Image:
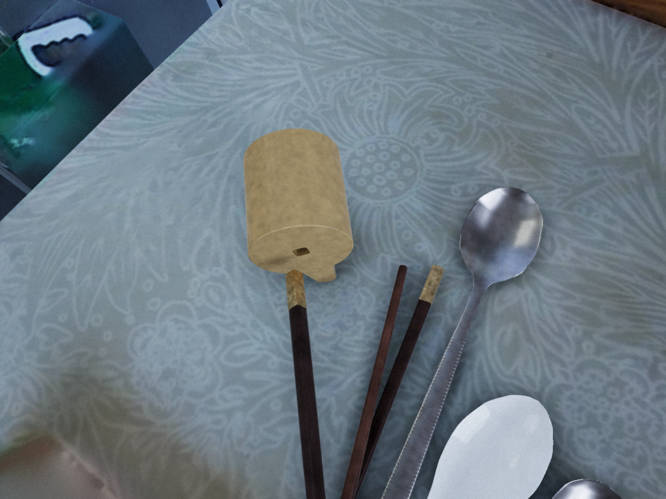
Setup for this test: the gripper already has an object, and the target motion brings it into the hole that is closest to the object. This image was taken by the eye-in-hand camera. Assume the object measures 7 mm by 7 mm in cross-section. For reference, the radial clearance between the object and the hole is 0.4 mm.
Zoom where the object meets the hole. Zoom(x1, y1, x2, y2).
zoom(250, 230, 350, 330)
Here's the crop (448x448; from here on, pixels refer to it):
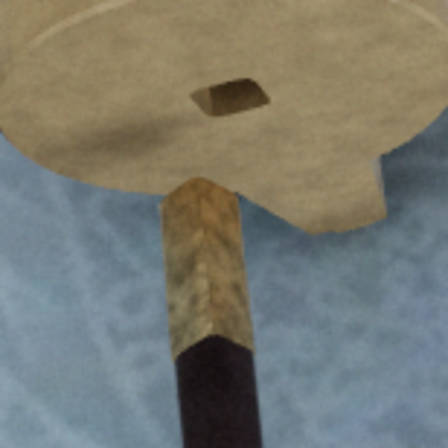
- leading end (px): (197, 194)
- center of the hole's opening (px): (230, 98)
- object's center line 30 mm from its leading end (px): (220, 423)
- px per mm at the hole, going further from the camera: 4.0
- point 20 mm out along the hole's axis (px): (247, 264)
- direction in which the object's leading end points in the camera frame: [-0.13, -0.75, 0.65]
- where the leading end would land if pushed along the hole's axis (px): (190, 114)

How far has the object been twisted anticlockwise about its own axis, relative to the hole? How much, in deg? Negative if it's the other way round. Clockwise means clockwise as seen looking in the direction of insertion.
24

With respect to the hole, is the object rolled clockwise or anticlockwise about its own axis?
anticlockwise

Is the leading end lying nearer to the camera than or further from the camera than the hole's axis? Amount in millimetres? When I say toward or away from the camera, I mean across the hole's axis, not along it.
further, 3.1 mm

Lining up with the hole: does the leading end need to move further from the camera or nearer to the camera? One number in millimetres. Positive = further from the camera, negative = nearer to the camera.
-3.1

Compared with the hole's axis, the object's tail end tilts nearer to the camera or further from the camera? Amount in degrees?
nearer, 15°

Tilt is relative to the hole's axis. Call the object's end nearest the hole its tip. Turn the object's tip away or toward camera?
toward
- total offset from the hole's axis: 5.6 mm
